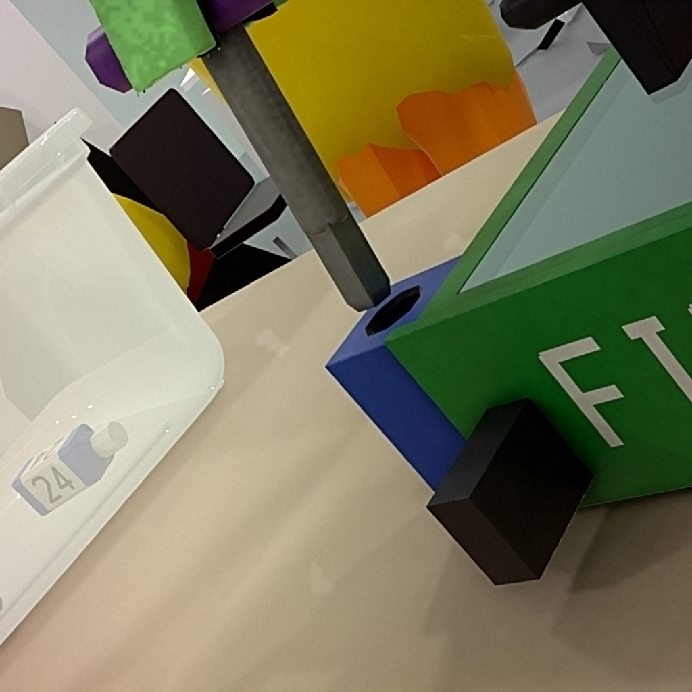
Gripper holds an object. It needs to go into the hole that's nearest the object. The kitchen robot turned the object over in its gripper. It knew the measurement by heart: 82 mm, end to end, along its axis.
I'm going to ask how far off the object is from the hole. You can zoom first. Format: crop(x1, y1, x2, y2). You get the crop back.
crop(280, 210, 460, 390)
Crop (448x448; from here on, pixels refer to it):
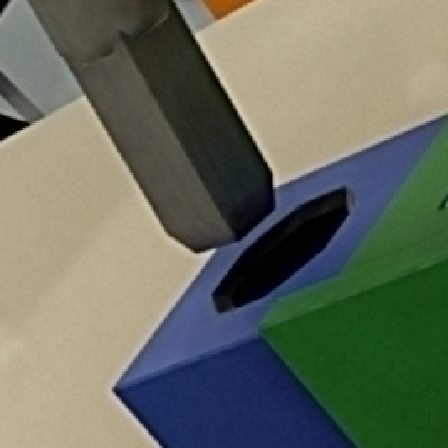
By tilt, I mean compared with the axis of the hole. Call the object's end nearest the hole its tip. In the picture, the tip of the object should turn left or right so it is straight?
right
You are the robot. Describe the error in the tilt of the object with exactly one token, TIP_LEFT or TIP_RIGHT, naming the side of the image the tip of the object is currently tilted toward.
TIP_LEFT
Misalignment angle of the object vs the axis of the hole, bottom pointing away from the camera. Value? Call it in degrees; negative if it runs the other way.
-3
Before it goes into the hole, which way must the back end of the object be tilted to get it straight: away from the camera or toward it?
The back end must be tilted 3° toward the camera.
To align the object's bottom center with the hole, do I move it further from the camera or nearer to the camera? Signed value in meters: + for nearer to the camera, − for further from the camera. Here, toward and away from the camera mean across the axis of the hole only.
+0.005
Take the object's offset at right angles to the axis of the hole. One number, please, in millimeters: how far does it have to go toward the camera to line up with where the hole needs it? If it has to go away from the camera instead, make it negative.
+5 mm
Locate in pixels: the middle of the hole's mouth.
(283, 249)
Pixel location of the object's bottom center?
(236, 232)
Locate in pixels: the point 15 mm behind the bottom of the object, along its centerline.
(152, 87)
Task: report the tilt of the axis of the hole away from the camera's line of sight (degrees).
74
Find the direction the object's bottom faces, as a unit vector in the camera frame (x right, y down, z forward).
[0.50, 0.84, 0.23]
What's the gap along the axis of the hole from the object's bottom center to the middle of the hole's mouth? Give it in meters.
0.002 m
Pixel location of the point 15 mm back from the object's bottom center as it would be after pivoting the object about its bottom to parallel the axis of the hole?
(130, 106)
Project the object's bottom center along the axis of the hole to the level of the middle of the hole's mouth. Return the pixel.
(254, 252)
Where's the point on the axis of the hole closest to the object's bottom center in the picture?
(265, 228)
